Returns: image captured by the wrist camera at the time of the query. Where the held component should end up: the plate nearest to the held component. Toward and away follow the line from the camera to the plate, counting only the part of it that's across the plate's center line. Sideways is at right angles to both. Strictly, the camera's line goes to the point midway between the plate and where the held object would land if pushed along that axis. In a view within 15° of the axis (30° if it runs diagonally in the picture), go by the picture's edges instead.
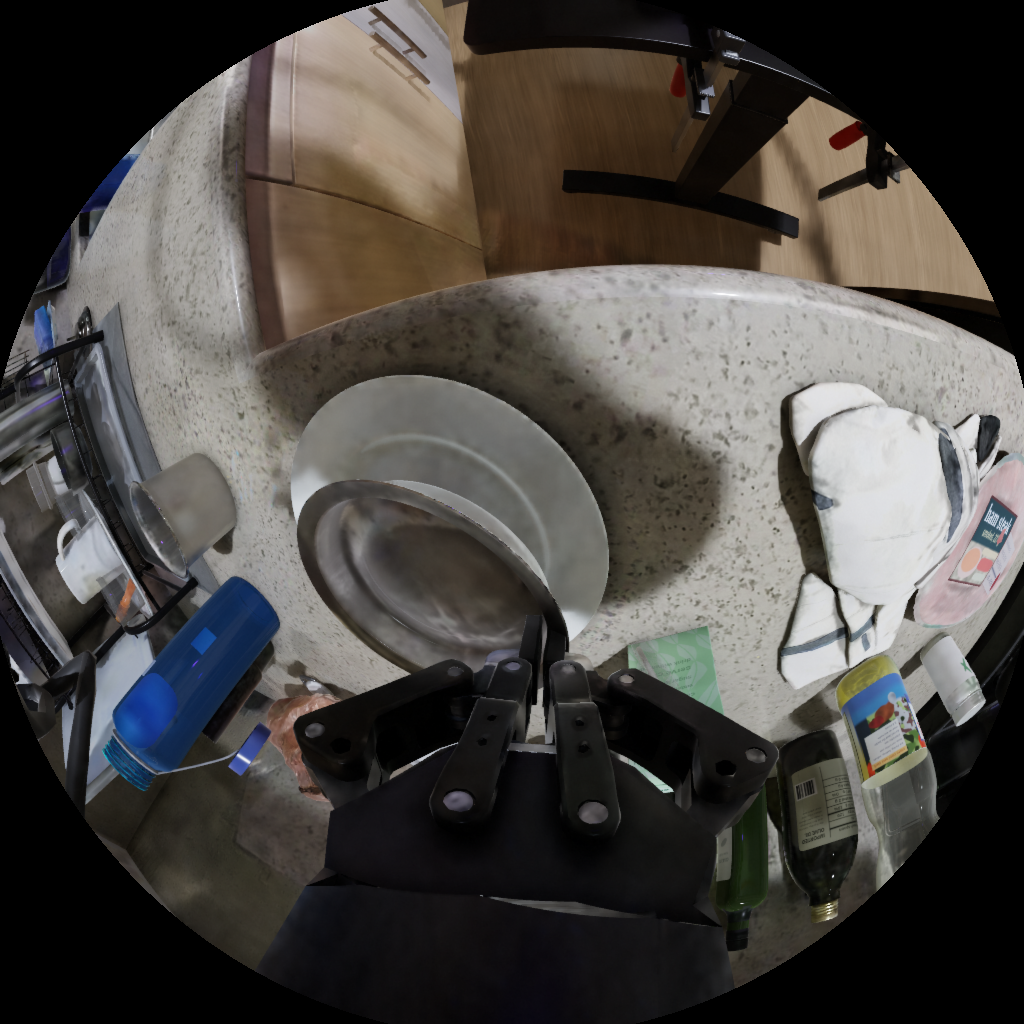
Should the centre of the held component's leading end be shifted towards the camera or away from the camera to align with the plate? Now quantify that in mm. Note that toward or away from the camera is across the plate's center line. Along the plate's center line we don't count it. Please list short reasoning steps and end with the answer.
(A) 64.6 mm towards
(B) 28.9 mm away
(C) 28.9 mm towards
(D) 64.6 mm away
Leading end at (437, 580), plate at (421, 552)
Gap along the axis ≈ 37.0 mm
Pushed straight in, it lands at (462, 538)
Its miss has a component of 34.4 px towards the camera
Scale that way ≈ 1.19 px/mm
Offset = 34.4 / 1.19 = 28.9 mm
Answer: B
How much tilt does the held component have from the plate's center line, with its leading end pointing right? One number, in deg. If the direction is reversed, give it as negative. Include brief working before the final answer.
Leading end at (437, 580)
20 mm back along its center line: (419, 608)
If it were straight, that would be at (421, 607)
The difference has a component of 0.8 px left
At about 2.15 px/mm, that's 0.8 / 2.15 = 0.4 mm
Its back end leans asin(0.4 / 20) = 1° that way, so its leading end points right
Answer: 1
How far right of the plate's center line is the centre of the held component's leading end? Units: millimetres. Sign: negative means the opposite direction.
16.0
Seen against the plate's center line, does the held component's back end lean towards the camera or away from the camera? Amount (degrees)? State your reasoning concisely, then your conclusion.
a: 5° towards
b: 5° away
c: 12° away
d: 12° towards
If it were straight, the held component would be seen about 49° from end-on
It's seen about 54° from end-on
Its back end leans 54 - 49 = 5° away from the camera, so its leading end points towards the camera
Answer: b
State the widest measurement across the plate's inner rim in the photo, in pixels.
318
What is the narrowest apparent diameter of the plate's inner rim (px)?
238
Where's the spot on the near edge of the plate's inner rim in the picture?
(504, 420)
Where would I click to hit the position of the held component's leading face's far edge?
(406, 624)
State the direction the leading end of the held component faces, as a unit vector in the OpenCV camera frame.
[0.28, -0.55, 0.78]
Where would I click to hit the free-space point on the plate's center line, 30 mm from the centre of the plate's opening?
(399, 583)
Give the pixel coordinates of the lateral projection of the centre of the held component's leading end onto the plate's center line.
(394, 591)
